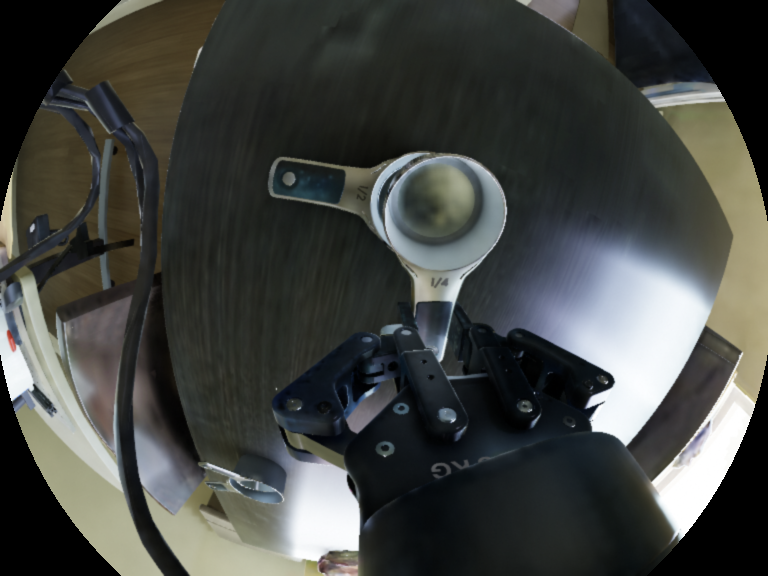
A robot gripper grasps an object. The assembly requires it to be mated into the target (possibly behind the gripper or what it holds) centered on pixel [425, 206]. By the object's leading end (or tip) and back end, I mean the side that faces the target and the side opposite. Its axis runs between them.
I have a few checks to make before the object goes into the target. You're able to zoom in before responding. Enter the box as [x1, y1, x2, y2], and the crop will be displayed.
[300, 60, 540, 300]
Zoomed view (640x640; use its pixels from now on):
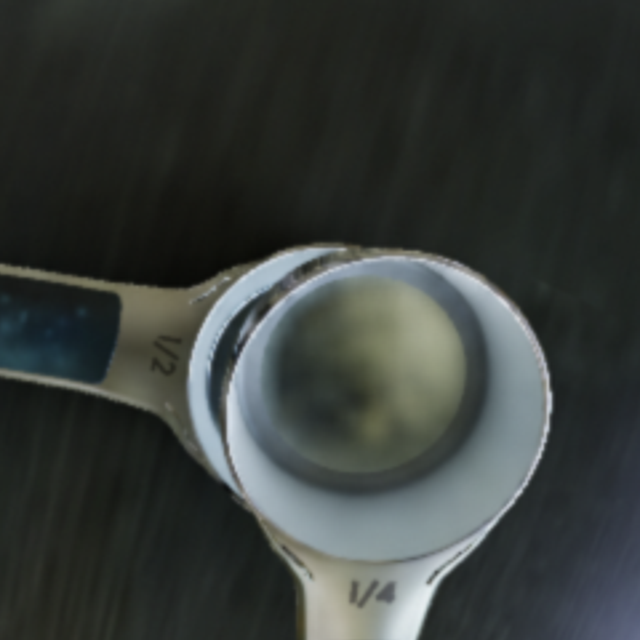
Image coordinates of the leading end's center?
(364, 377)
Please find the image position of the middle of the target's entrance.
(335, 391)
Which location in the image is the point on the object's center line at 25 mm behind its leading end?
(392, 420)
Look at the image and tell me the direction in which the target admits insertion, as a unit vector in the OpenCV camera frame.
[-0.02, -0.35, 0.94]
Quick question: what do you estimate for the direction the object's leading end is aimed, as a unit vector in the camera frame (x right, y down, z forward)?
[-0.01, -0.58, 0.81]
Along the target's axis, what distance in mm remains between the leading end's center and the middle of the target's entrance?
Unclear when looking along the axis: roughly 13 to 32 mm. A side view would help.
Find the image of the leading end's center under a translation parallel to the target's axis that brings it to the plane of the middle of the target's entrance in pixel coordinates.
(340, 372)
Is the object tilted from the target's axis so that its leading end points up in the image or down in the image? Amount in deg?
Up, 15°
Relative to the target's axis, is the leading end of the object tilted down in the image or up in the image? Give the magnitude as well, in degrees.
Up, 15°
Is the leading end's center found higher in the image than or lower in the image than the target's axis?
Higher
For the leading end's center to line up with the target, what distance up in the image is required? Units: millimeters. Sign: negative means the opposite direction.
-4.7
